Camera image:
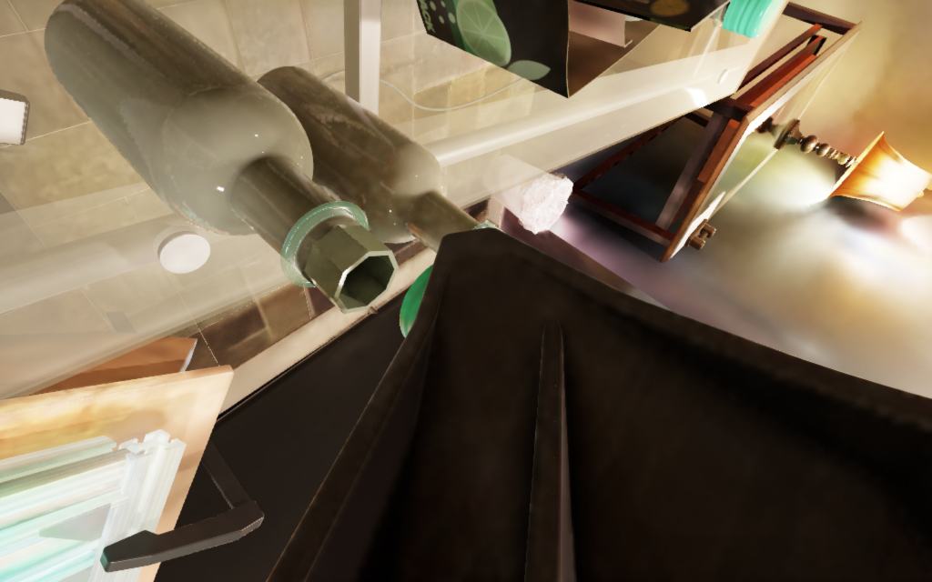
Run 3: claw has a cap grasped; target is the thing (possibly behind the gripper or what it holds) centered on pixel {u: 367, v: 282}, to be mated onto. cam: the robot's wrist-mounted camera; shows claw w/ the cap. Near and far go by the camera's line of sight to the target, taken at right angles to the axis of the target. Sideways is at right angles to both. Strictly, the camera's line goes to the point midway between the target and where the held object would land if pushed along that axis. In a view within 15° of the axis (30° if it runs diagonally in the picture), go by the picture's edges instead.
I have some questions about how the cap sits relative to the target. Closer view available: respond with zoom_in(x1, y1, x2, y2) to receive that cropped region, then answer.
zoom_in(330, 140, 570, 380)
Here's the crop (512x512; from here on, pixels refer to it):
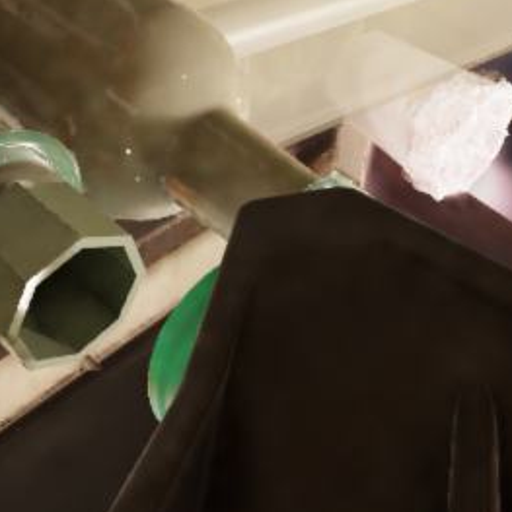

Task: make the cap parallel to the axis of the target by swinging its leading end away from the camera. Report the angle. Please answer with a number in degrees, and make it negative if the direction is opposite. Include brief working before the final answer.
If it were straight, the cap would be seen about 65° from end-on
It's seen about 48° from end-on
Its rear end leans 65 - 48 = 17° toward the camera, so its leading end points away from the camera
Answer: -17
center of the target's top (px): (80, 303)
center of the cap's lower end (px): (249, 347)
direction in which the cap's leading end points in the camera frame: [-0.58, -0.48, 0.66]
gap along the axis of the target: 20.7 mm
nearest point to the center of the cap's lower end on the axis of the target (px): (196, 409)
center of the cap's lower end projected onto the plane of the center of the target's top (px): (129, 246)
